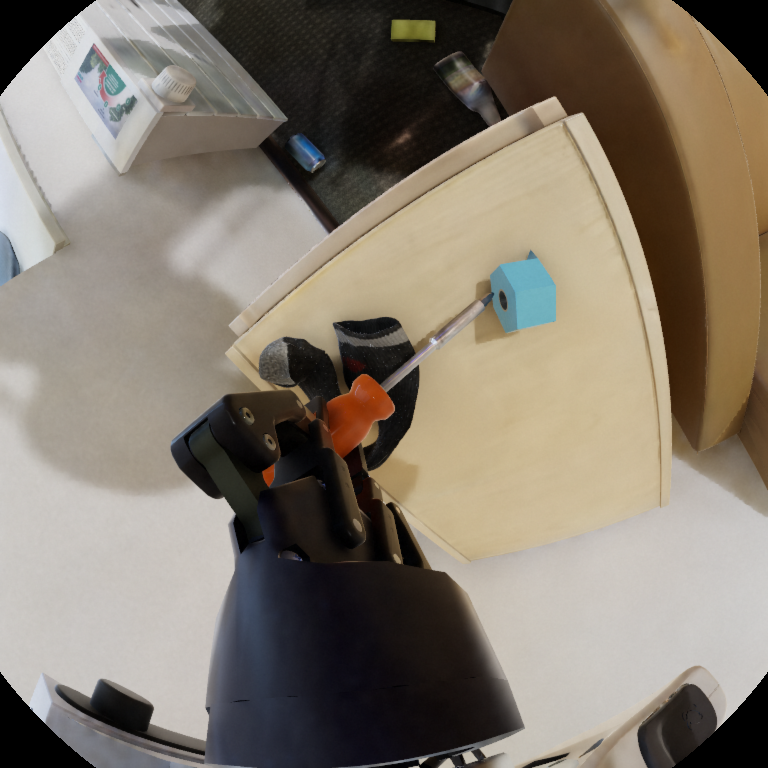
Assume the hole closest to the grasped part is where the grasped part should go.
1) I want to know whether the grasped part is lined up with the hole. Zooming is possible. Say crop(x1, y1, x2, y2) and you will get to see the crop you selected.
crop(440, 230, 540, 330)
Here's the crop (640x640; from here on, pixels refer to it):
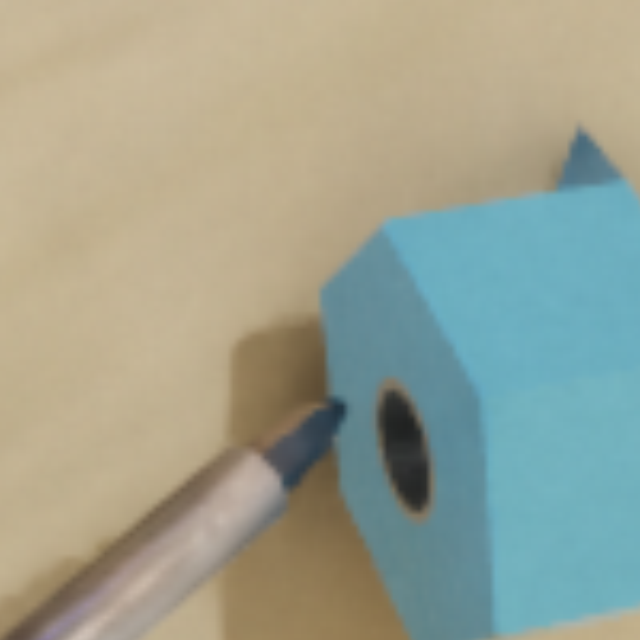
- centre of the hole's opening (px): (404, 450)
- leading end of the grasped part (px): (340, 405)
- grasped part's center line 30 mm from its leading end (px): (165, 557)
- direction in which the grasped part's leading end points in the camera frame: [0.74, -0.64, 0.20]
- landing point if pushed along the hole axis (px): (388, 396)

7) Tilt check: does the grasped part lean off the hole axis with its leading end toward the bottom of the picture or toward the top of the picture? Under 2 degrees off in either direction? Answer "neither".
up

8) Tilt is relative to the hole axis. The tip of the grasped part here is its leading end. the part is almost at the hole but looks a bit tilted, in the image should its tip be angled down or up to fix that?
its tip should be angled down.

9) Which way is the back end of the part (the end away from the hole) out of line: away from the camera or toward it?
Toward it

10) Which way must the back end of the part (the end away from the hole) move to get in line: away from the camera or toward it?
Away from the camera

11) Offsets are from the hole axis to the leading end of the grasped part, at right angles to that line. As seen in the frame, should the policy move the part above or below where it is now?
Below

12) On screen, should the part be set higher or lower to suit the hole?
lower
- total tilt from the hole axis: 31 degrees
